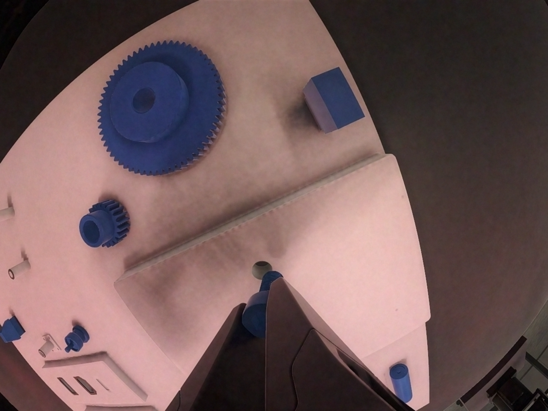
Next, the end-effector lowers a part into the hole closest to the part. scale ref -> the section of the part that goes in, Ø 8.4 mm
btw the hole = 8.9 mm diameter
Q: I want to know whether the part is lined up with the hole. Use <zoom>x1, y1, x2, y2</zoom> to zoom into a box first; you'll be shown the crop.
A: <zoom>210, 220, 310, 320</zoom>
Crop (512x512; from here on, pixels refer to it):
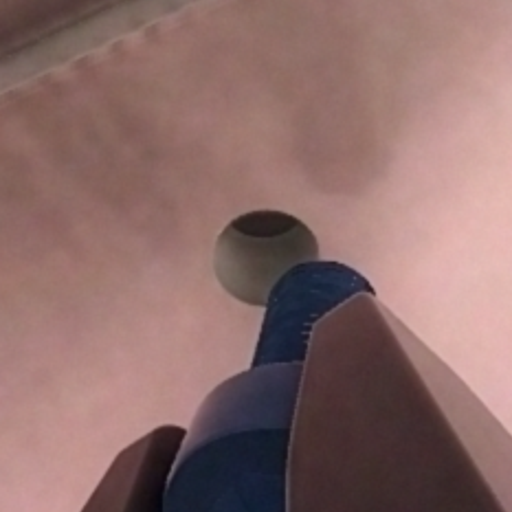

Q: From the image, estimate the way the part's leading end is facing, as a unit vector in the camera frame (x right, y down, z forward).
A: [0.08, -0.15, 0.99]

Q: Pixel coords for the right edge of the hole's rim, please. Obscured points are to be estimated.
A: [319, 255]

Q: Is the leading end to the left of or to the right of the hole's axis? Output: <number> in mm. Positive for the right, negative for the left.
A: 4.2

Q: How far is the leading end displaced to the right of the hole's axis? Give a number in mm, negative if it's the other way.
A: 4.2

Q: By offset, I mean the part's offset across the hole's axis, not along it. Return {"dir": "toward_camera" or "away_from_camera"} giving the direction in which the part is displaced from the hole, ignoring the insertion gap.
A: {"dir": "toward_camera"}

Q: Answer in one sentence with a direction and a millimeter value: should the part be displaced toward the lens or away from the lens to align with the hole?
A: It should be displaced 1.4 mm away from the lens.

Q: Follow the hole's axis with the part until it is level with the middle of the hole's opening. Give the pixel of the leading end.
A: [315, 241]

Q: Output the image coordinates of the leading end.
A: [323, 307]

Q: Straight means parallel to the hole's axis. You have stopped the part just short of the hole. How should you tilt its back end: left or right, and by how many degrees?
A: Right, 8°

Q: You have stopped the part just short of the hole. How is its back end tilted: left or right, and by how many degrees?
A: Left, 8°

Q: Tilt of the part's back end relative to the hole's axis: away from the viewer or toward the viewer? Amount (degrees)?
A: toward, 3 degrees

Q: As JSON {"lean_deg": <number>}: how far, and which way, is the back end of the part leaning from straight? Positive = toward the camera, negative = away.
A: {"lean_deg": 3}

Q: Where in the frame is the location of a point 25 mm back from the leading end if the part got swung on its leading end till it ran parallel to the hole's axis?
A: [349, 506]

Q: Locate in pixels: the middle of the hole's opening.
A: [266, 259]

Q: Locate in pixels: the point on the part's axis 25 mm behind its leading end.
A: [286, 492]
